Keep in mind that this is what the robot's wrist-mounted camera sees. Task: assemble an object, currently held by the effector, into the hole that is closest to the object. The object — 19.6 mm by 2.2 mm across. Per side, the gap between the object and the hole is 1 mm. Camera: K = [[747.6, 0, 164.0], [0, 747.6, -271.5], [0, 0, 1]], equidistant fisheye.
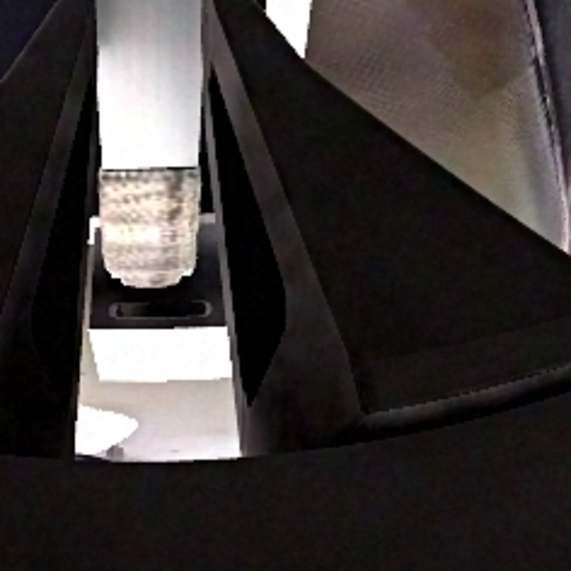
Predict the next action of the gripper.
Move the object 0.18 cm to the right and 0.17 cm further from the camera. Then slide it straight in.
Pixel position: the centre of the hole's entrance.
(160, 310)
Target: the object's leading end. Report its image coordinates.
(150, 283)
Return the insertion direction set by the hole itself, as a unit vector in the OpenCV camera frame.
[0.02, 0.96, 0.29]
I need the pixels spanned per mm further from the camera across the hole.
3.4
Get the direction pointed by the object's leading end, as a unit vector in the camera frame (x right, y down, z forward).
[-0.01, 0.96, 0.29]
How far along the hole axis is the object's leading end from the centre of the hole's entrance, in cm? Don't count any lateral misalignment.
1.63 cm
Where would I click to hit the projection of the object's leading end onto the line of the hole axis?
(158, 277)
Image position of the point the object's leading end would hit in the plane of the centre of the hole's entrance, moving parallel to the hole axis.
(153, 316)
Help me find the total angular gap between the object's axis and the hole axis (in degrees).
2
